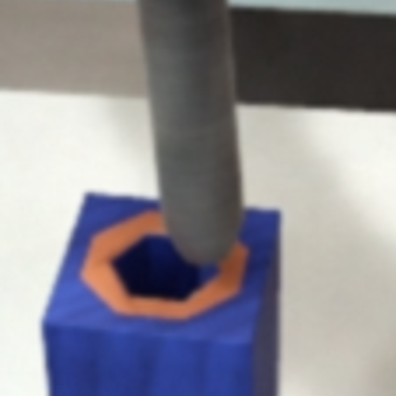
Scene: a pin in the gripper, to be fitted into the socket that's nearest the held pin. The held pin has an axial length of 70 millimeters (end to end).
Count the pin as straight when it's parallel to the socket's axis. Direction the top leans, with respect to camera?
Away from the camera.
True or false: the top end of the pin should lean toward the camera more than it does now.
True
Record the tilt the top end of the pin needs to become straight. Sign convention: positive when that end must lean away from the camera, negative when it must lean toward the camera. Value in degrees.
-2°
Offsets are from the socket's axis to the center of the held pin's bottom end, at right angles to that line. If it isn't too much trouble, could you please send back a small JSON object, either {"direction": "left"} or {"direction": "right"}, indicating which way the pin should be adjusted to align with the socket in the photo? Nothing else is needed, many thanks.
{"direction": "left"}
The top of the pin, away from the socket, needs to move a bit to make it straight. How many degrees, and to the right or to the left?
3° to the right
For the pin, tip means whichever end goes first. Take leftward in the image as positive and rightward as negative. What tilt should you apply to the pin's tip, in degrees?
3°
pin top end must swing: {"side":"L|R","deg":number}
{"side":"R","deg":3}
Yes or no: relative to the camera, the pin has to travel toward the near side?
No
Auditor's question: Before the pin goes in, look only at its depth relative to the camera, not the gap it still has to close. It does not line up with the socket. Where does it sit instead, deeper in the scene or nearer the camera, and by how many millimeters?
Nearer the camera, 4.7 mm
